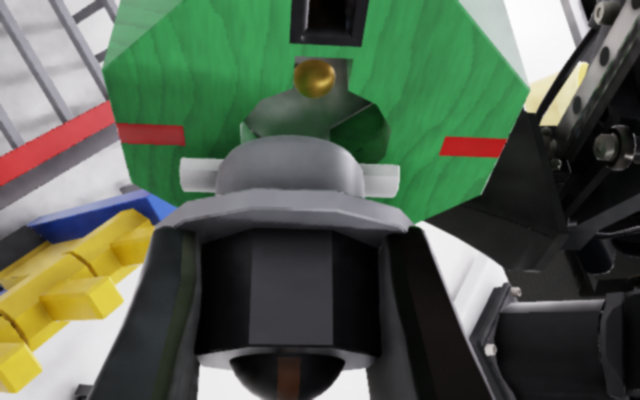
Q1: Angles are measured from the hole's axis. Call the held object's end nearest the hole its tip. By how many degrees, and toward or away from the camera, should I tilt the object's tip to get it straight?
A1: 13 degrees, away from the camera.
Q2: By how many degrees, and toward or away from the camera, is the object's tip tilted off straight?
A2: 13 degrees, toward the camera.
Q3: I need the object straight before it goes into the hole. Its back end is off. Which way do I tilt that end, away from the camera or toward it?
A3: Toward the camera.
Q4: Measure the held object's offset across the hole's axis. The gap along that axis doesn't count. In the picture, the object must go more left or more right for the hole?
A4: More right
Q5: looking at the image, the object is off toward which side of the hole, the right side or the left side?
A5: the left side
